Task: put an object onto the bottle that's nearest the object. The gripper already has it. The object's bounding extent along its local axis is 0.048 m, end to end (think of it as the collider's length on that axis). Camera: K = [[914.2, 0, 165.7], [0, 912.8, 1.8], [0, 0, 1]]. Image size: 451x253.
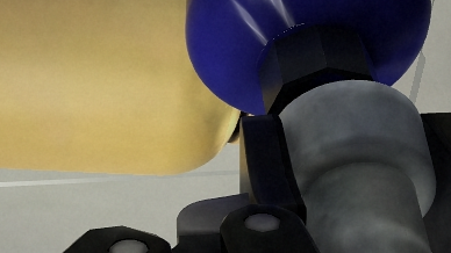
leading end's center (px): (345, 136)
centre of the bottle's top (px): (326, 109)
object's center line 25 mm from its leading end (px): (372, 244)
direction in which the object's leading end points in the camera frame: [-0.02, -0.57, 0.82]
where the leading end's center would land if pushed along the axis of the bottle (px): (337, 107)
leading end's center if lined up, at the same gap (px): (333, 139)

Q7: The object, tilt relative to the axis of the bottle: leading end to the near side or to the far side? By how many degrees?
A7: far side, 5.4°

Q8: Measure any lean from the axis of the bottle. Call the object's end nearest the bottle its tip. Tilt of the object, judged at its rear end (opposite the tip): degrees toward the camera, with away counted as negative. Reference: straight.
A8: 5.4°

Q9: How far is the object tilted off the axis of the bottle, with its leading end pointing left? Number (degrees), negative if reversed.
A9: -0.7
